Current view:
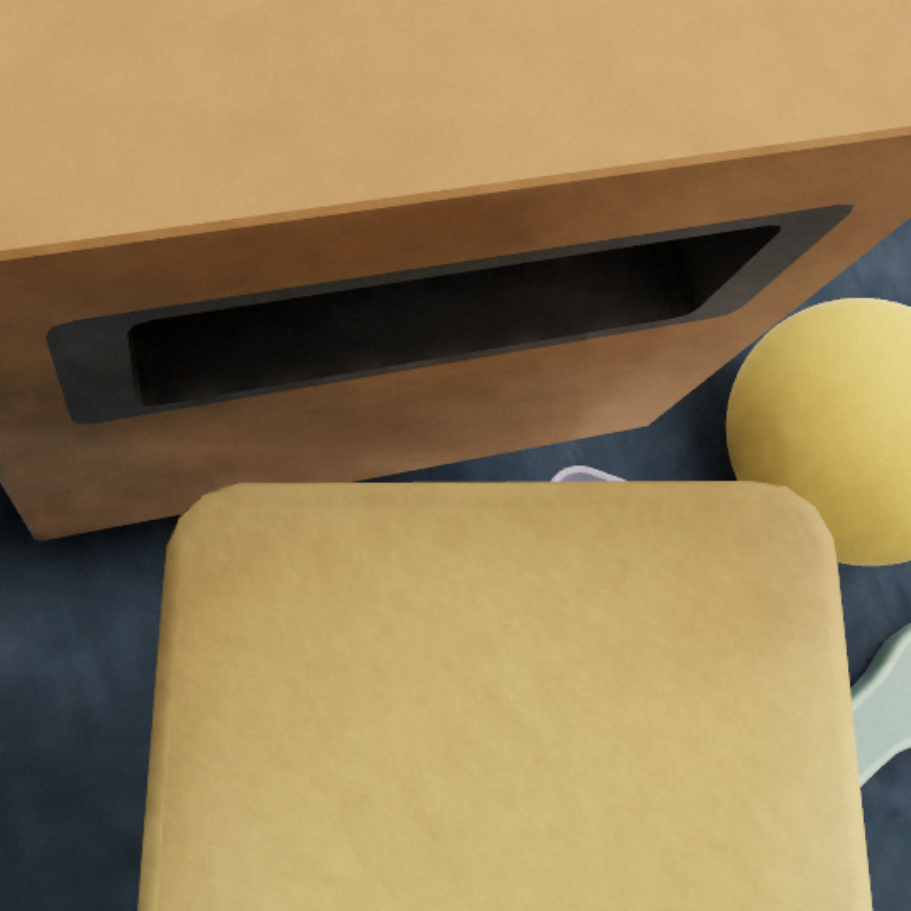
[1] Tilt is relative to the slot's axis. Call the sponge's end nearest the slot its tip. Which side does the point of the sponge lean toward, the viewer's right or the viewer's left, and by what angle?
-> The viewer's right, 12.9°

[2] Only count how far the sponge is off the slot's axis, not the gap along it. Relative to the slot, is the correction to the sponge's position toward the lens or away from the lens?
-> Toward the lens

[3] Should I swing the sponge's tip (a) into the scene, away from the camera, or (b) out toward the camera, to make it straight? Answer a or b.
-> b
